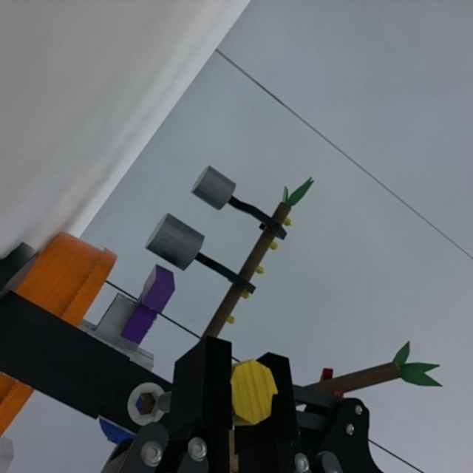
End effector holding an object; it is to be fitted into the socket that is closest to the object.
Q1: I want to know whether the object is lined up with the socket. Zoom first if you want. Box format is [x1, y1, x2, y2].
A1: [100, 360, 200, 460]
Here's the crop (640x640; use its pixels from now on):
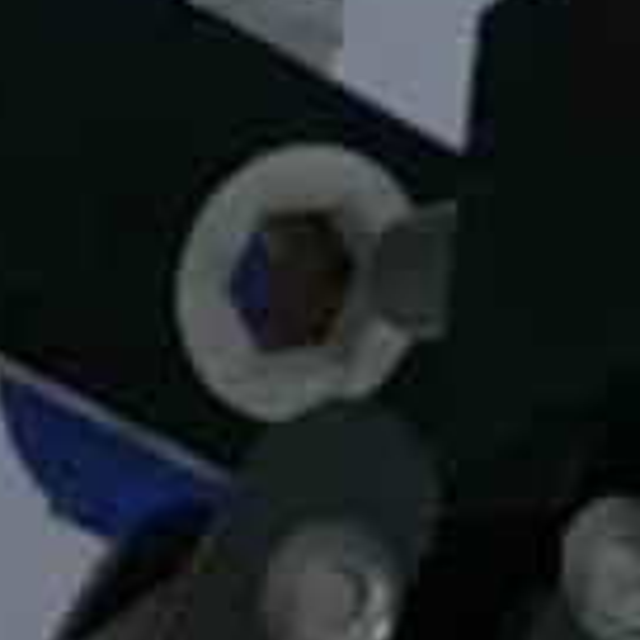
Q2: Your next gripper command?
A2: Tilt the object's tail end 5.5 degrees toward the bottom of the picture and 3.2 degrees to the near side, pivoting on its leading end. Shift the object 0.8 mm toward the bottom of the picture and 3.1 mm to the near side. Then push it straight in.
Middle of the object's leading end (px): (390, 276)
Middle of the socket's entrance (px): (304, 281)
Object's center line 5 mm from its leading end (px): (428, 271)
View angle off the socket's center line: 18.0 degrees
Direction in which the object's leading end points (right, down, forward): [-0.54, 0.36, 0.76]
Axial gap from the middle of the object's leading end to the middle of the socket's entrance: 4.9 mm
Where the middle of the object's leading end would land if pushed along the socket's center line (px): (360, 272)
